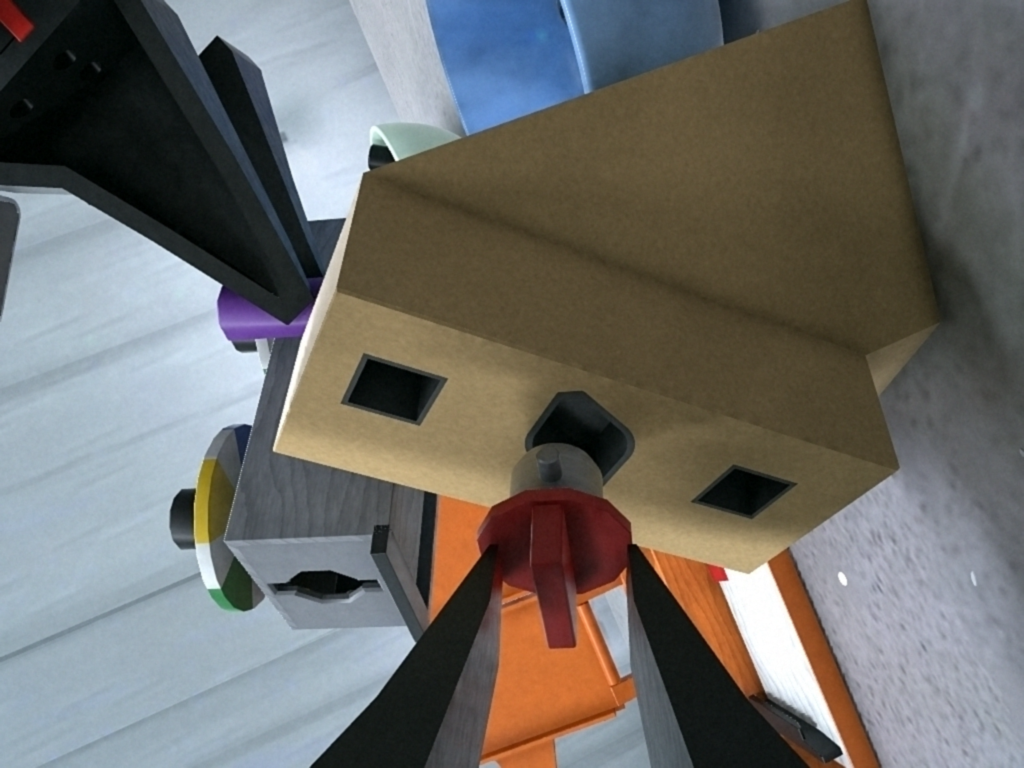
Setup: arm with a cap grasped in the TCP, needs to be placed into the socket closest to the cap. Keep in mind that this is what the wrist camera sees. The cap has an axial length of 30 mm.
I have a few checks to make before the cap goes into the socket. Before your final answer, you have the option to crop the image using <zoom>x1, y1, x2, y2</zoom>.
<zoom>330, 338, 760, 768</zoom>
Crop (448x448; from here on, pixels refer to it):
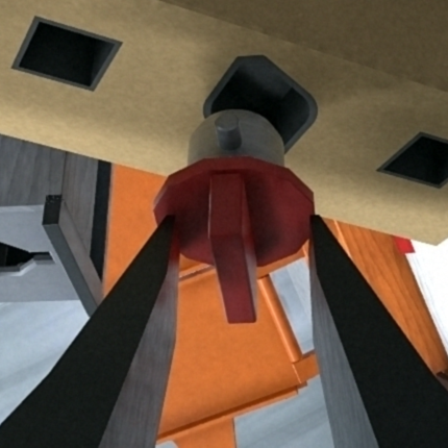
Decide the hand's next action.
Tilt the cap's back end 9° away from the camera, pivoting on its leading end. Move the cap 4.4 mm right and 1.7 mm away from the camera. Then push it straight in.
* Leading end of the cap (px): x=236, y=135
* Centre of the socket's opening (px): x=260, y=111
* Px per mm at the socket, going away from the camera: 3.2
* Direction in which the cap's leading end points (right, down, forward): [0.05, -0.66, 0.75]
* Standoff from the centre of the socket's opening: 6.5 mm
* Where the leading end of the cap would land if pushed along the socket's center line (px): x=236, y=106
